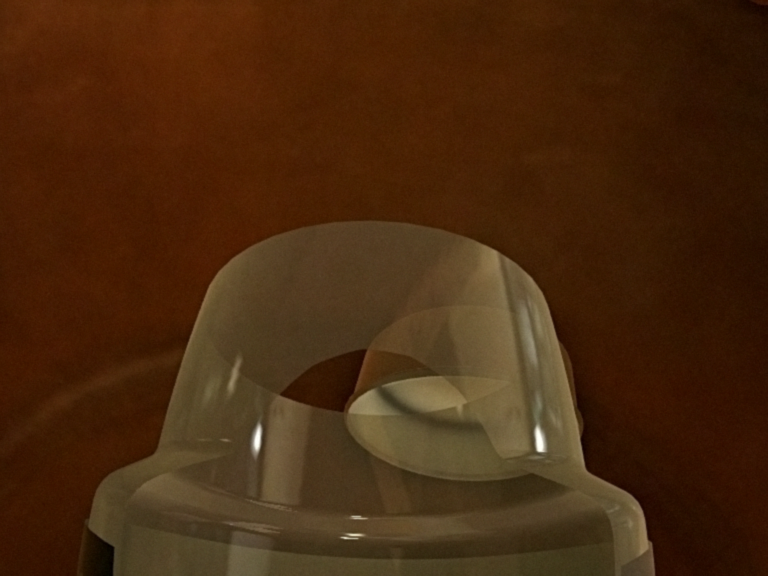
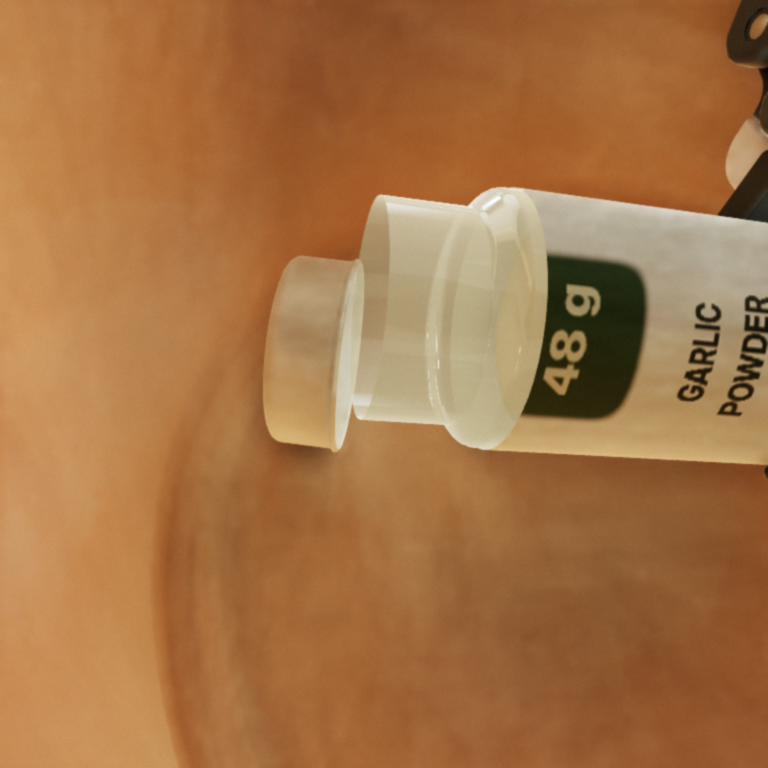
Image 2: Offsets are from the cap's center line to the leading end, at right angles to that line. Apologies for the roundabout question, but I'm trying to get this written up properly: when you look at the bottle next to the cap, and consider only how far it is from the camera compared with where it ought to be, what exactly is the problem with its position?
It's too close to the camera
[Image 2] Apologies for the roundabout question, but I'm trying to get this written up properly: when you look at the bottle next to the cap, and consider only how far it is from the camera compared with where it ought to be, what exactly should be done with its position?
Move it farther from the camera
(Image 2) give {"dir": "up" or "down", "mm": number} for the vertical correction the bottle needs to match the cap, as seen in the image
{"dir": "down", "mm": 9.0}
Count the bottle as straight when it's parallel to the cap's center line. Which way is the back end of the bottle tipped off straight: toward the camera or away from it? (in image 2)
The back end is tipped away from the camera.
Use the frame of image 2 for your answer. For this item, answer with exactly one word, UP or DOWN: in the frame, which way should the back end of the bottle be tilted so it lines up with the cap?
DOWN
